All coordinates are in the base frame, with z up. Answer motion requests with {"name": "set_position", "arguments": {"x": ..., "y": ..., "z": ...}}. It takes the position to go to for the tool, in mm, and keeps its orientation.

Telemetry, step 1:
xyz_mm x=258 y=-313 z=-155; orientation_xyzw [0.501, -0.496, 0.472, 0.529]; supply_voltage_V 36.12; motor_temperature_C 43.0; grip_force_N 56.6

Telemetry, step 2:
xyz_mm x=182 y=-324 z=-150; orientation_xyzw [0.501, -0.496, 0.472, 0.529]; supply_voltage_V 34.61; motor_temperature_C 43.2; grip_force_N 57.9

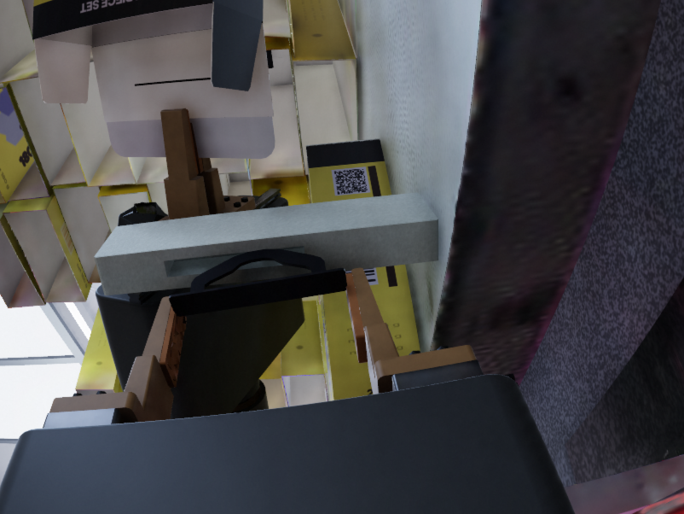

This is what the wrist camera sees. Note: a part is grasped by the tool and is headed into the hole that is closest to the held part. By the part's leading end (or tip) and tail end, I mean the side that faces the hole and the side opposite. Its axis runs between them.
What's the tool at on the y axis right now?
-324 mm

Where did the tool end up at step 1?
x=258 y=-313 z=-155
